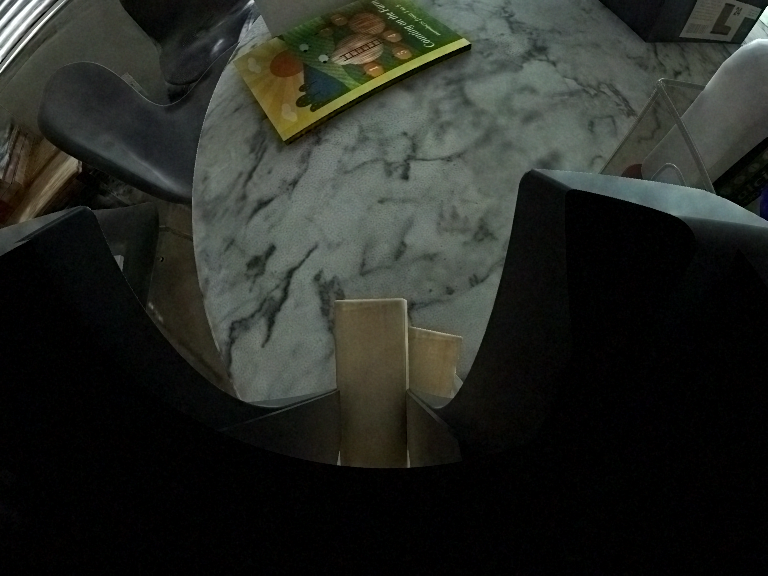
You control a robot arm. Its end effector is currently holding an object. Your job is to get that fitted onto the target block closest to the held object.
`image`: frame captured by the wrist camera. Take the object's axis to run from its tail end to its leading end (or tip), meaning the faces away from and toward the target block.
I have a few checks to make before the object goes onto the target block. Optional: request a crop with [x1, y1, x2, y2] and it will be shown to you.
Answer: [200, 176, 600, 576]
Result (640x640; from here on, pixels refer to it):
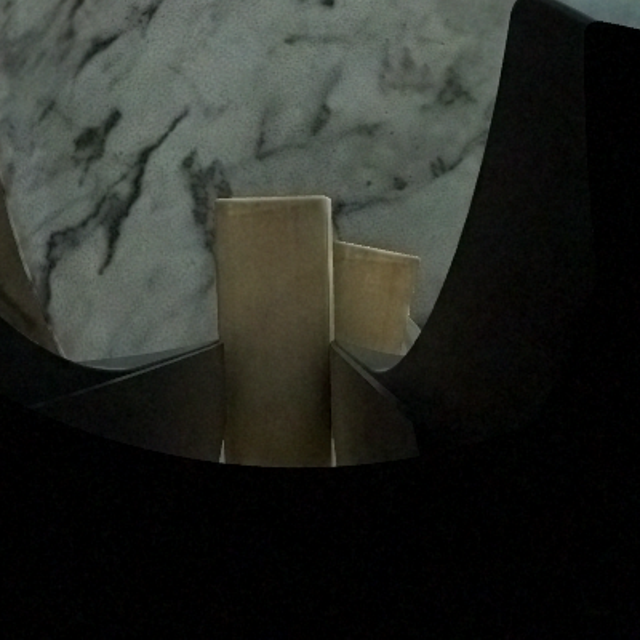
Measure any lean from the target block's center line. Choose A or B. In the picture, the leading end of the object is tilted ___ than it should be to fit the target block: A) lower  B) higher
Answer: B
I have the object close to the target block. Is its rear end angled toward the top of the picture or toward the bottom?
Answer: Bottom
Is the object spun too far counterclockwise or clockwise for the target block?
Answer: Counterclockwise
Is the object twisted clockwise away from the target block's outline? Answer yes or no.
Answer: No
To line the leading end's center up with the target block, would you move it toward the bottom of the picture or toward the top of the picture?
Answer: Down
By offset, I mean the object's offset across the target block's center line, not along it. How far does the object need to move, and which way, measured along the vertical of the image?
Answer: 8.7 mm toward the bottom
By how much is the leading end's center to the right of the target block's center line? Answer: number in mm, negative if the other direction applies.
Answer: -13.9
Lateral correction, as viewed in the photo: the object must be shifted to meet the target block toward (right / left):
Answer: Right
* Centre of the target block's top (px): (346, 384)
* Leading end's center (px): (283, 356)
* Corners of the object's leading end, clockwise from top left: (229, 200), (331, 197), (336, 497), (241, 493)
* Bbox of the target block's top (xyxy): [269, 238, 422, 522]
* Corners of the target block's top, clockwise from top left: (332, 238), (422, 256), (358, 522), (269, 500)
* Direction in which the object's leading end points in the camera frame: [0.13, 0.07, 0.99]
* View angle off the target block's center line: 7 deg
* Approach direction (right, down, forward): [0.14, 0.24, 0.96]
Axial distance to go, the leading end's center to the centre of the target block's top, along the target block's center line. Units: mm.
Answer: Can't tell exactly from nearly end-on: about 15 to 32 mm. A look from the side would help.
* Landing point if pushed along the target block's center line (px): (295, 352)
